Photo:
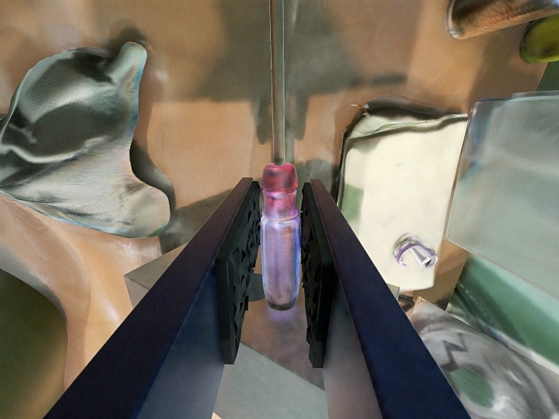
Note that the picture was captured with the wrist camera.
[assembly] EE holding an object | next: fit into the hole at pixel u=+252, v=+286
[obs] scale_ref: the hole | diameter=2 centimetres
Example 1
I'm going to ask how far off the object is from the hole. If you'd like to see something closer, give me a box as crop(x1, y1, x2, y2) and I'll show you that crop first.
crop(140, 120, 400, 380)
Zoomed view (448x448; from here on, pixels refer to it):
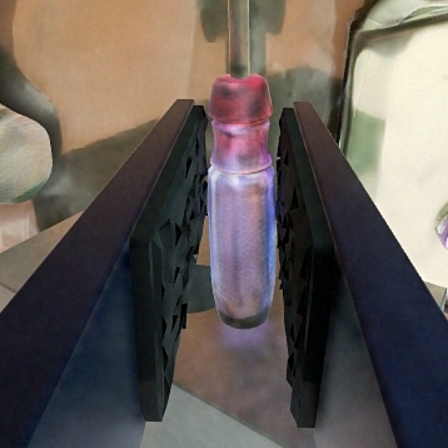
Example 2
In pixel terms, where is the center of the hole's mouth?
(193, 287)
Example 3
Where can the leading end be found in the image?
(243, 314)
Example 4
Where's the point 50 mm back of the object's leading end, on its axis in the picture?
(240, 112)
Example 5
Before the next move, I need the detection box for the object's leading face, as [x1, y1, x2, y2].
[218, 297, 269, 333]
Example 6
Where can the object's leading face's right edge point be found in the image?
(269, 312)
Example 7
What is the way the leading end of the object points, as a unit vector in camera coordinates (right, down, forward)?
[0.02, 0.93, 0.36]
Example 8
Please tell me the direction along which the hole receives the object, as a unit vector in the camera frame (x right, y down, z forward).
[0.02, 0.93, 0.36]
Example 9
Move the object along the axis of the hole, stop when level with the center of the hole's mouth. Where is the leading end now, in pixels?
(244, 319)
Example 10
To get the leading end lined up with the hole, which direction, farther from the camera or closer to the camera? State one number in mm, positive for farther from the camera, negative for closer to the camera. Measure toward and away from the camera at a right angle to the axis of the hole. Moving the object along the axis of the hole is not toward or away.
+13.5
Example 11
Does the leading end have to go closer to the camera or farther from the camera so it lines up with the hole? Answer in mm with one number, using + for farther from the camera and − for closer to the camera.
+13.5
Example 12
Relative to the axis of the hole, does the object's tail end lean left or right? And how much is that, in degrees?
0°
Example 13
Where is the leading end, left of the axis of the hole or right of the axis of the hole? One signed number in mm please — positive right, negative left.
+12.3
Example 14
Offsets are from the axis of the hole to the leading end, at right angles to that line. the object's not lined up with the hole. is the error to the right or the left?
to the right
